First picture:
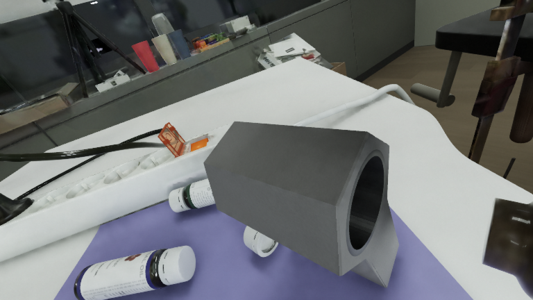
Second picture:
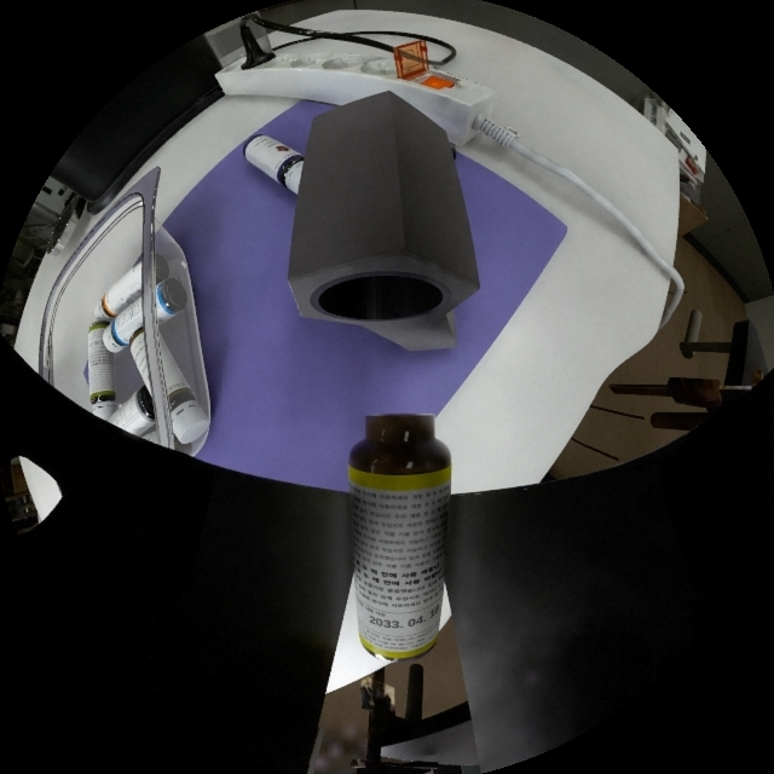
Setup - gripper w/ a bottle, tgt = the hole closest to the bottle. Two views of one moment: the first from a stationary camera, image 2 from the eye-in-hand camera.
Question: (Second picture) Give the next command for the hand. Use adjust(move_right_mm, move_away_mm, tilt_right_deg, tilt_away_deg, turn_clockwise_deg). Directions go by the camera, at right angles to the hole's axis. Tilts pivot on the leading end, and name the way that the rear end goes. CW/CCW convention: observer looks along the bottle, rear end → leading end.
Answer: adjust(-3.3, -1.7, 2, 1, 0)
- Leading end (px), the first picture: (488, 230)
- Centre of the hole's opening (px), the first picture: (368, 202)
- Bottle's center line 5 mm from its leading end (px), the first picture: (520, 239)
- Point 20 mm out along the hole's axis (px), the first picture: (453, 226)
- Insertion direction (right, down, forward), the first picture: [-0.73, -0.14, 0.67]
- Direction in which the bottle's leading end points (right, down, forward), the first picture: [-0.71, -0.15, 0.69]
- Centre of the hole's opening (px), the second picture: (380, 302)
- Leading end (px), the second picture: (399, 415)
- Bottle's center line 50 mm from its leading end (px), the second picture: (399, 593)
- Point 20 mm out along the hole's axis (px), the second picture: (384, 387)
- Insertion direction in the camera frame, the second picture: [-0.04, -1.00, 0.04]
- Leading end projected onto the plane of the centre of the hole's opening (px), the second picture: (395, 303)
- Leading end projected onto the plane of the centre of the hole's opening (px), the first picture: (373, 199)
